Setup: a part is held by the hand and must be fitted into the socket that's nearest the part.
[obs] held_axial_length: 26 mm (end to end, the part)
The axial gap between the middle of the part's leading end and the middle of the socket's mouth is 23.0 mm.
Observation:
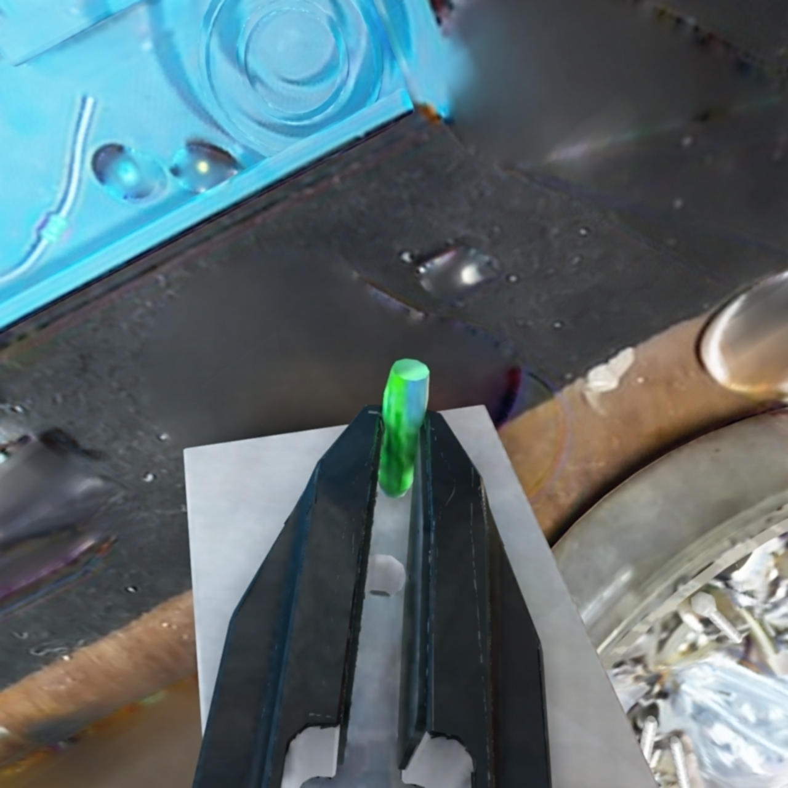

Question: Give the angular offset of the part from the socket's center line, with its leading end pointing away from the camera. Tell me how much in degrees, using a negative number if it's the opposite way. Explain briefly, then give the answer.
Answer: If it were straight, the part would be seen about 35° from end-on
It's seen about 45° from end-on
Its rear end leans 45 - 35 = 10° away from the camera, so its leading end points towards the camera
Final answer: -10
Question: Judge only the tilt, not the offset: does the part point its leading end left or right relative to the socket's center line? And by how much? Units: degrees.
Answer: 2° left
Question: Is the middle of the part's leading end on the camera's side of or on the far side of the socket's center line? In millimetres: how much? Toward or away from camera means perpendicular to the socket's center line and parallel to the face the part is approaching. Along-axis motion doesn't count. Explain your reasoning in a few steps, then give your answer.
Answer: Leading end at [392, 488], socket at [382, 574]
Gap along the axis ≈ 23.0 mm
Pushed straight in, it lands at [384, 552]
Its miss has a component of 22.0 px away from the camera
Scale that way ≈ 4.47 px/mm
Offset = 22.0 / 4.47 = 4.9 mm
Final answer: 4.9 mm to the far side
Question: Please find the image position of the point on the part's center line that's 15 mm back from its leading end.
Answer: [403, 425]
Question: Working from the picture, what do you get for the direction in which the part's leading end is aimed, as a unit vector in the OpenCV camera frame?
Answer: [-0.12, 0.79, 0.60]
